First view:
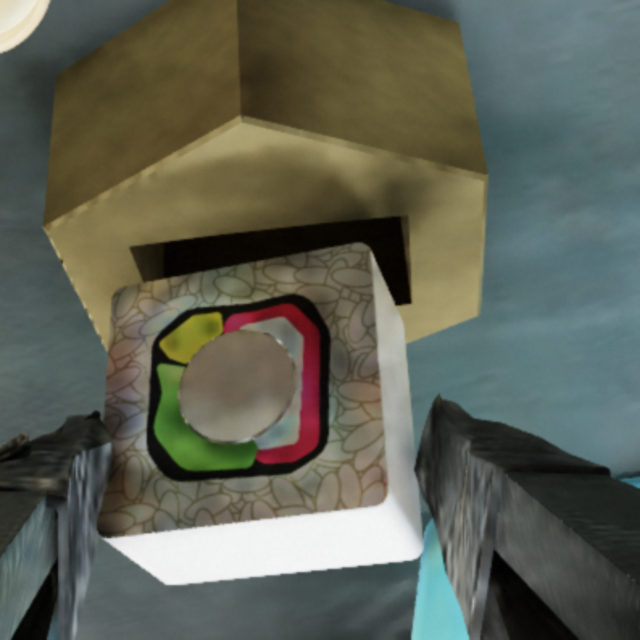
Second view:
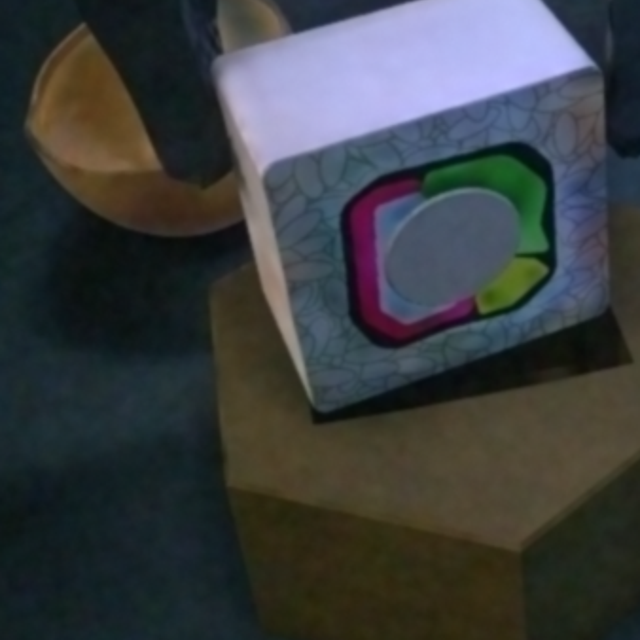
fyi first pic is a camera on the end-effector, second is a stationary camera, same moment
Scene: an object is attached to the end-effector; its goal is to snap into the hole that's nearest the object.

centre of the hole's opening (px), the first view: [276, 276]
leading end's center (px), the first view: [260, 301]
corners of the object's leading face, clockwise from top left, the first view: [112, 287], [369, 239], [402, 315], [168, 354]
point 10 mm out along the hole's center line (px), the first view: [280, 335]
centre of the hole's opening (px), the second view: [458, 329]
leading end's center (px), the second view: [435, 305]
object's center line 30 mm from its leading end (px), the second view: [408, 108]
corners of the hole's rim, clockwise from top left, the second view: [292, 295], [584, 243], [635, 365], [313, 427]
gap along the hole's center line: 4 mm
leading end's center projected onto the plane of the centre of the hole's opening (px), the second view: [437, 331]
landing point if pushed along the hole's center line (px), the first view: [259, 277]
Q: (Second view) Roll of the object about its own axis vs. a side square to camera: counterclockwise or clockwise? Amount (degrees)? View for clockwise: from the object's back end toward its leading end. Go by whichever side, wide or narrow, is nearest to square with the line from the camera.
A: counterclockwise, 15°
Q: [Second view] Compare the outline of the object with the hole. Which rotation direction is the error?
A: Counterclockwise
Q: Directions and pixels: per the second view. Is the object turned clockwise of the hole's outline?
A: No.
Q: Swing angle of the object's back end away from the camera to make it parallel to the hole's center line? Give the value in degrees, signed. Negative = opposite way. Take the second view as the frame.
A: 2
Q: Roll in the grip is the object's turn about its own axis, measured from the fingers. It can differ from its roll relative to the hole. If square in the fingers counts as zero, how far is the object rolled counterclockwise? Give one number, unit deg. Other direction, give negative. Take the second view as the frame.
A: 21
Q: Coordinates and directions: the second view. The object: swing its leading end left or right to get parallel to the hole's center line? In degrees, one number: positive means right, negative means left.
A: -1
